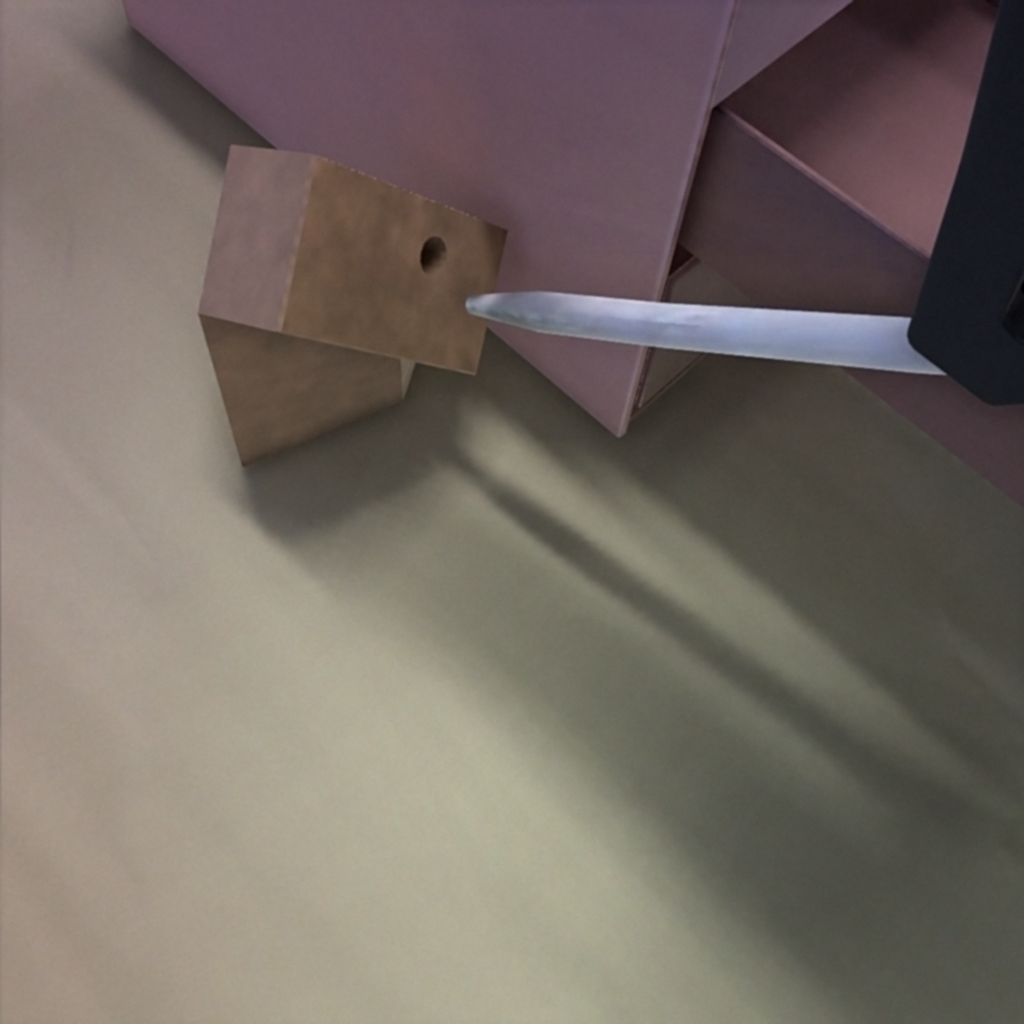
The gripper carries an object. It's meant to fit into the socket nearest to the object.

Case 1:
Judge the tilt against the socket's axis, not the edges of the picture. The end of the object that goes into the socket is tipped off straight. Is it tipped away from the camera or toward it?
away
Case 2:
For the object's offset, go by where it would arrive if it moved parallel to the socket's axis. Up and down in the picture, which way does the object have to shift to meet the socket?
Up
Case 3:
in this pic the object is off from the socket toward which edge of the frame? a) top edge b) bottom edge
b
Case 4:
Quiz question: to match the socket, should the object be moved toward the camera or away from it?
Toward it
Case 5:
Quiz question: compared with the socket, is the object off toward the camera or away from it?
Away from it
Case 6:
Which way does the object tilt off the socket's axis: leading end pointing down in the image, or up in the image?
down
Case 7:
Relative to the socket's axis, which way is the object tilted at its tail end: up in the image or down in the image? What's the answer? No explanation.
up
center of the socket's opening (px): [433, 256]
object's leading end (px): [472, 304]
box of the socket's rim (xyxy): [420, 235, 446, 276]
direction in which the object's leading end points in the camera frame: [-0.75, -0.17, 0.64]
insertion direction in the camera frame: [-0.78, -0.25, 0.58]
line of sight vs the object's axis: 47 deg
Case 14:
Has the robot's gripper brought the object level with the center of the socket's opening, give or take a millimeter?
no
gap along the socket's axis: 6.6 mm
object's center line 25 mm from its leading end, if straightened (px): [590, 327]
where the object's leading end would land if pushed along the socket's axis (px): [443, 299]
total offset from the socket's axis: 8.1 mm
